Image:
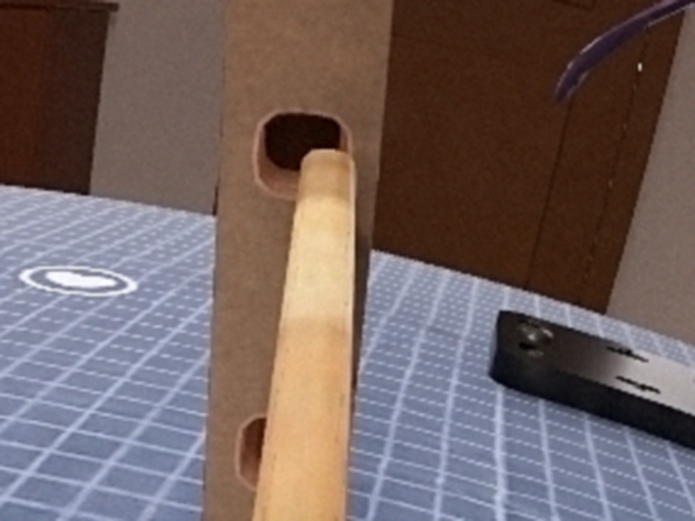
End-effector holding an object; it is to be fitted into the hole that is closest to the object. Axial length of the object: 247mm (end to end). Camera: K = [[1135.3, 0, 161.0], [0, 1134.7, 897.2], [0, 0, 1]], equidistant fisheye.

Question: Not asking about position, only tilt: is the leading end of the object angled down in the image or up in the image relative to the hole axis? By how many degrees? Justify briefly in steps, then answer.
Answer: Leading end at (328,167)
50 mm back along its center line: (315,335)
If it were straight, that would be at (339,227)
The difference has a component of 112.8 px down in the image
At about 10.2 px/mm, that's 112.8 / 10.2 = 11.1 mm
Its back end leans asin(11.1 / 50) = 13° that way, so its leading end points up in the image
Answer: 13 degrees up
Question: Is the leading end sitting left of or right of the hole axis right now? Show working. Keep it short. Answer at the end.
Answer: Leading end at (328,167), hole at (302,155)
Gap along the axis ≈ 16.2 mm
Pushed straight in, it lands at (325,155)
Its miss has a component of 23.2 px right
Scale that way ≈ 7.06 px/mm
Offset = 23.2 / 7.06 = 3.3 mm
Answer: right
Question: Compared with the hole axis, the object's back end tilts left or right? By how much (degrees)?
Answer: 2 degrees left
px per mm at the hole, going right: 7.1
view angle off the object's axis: 19 degrees
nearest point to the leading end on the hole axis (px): (302,167)
